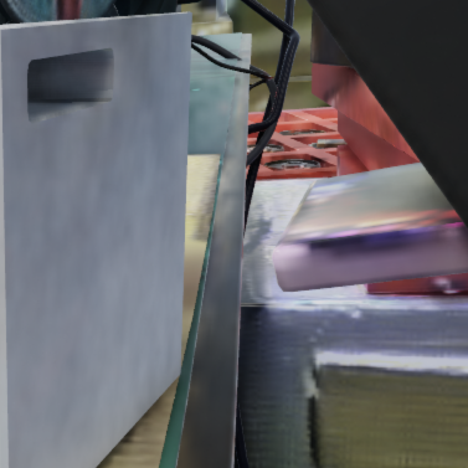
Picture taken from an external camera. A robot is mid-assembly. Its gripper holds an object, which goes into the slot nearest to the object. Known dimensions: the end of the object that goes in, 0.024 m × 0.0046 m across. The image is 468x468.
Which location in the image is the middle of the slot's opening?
(74,82)

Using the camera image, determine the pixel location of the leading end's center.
(294,233)

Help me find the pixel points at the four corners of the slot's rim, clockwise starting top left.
(27,60), (113,47), (113,100), (27,124)

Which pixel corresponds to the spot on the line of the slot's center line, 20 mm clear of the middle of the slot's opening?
(279,75)

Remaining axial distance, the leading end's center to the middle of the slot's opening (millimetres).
21.3 mm

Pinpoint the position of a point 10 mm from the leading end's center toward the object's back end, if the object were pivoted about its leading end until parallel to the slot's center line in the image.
(406,238)

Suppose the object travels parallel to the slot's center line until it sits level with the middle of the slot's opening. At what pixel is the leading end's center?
(89,224)

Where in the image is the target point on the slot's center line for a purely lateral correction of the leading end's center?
(294,75)

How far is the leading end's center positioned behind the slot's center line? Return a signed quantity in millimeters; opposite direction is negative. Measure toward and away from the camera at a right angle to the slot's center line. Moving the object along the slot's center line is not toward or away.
7.1

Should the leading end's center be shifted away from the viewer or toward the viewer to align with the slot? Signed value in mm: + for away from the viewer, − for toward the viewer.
-7.1

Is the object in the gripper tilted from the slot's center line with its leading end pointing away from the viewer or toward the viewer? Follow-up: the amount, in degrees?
away, 2 degrees

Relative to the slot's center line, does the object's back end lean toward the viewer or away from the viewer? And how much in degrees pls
toward, 2 degrees

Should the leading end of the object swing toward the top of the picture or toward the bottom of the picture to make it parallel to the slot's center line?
up

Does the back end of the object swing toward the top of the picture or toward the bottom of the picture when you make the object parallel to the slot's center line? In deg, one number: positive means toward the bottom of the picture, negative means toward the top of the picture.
12

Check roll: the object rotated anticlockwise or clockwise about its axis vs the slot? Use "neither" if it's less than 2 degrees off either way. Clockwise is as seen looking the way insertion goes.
anticlockwise

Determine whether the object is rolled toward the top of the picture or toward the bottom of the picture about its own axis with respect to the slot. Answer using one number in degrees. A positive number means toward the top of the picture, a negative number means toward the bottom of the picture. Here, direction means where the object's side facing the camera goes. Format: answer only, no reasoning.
-8
